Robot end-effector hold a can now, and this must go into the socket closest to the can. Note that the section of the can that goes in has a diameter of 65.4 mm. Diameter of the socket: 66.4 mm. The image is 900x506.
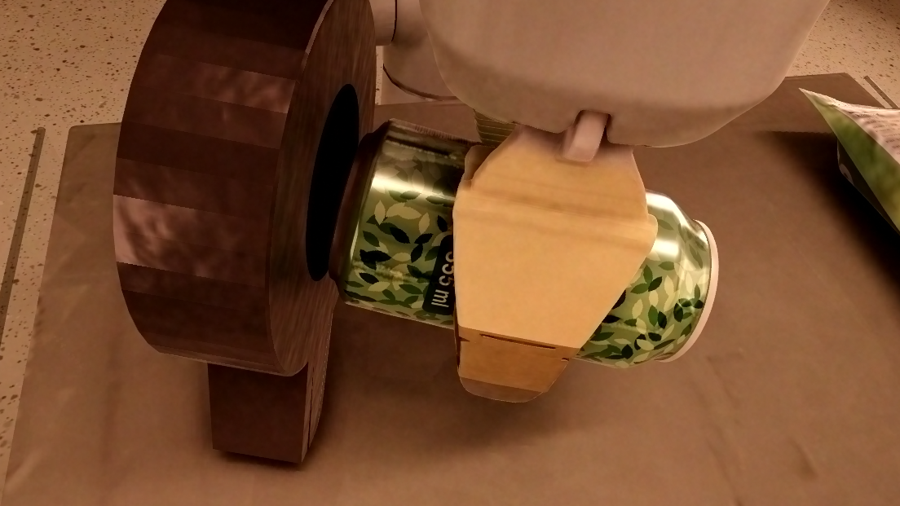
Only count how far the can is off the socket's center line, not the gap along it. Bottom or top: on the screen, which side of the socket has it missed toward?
bottom
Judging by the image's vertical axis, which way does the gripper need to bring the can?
Up
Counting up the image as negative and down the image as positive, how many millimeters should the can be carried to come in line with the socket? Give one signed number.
-6.3 mm
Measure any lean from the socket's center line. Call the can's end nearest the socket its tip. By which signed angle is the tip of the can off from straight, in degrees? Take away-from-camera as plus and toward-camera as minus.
-4°
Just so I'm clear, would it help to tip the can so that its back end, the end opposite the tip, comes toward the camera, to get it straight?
Yes
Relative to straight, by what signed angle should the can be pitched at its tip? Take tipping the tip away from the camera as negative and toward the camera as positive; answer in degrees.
-4°
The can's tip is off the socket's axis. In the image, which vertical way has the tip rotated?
Up
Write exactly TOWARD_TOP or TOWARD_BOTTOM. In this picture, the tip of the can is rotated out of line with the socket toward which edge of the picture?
TOWARD_TOP
